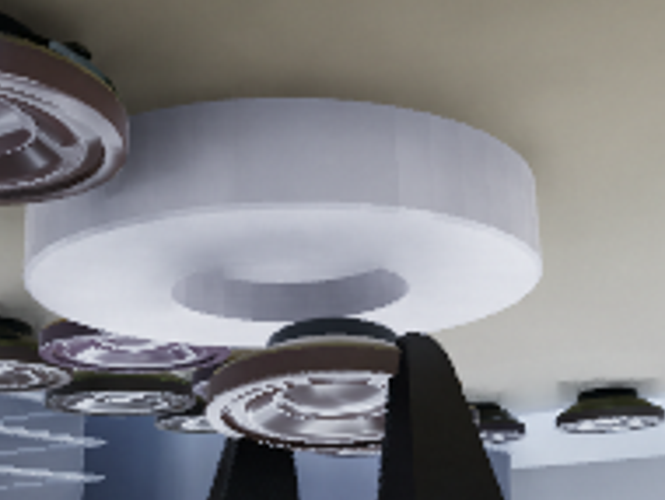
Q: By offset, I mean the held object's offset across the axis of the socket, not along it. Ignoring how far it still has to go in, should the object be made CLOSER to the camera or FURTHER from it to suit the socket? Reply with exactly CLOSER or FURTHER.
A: FURTHER
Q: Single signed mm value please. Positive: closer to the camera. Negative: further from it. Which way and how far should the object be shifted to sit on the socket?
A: -6
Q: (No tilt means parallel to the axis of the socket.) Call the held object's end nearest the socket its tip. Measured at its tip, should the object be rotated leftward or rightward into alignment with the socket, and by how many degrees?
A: Leftward, 2°
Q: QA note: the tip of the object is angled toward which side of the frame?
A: Right
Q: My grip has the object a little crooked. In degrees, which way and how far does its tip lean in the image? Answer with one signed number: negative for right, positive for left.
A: -2°
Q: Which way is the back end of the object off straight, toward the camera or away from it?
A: Toward the camera, by 9°.
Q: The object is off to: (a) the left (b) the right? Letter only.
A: b
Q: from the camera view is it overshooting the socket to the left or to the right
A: to the right
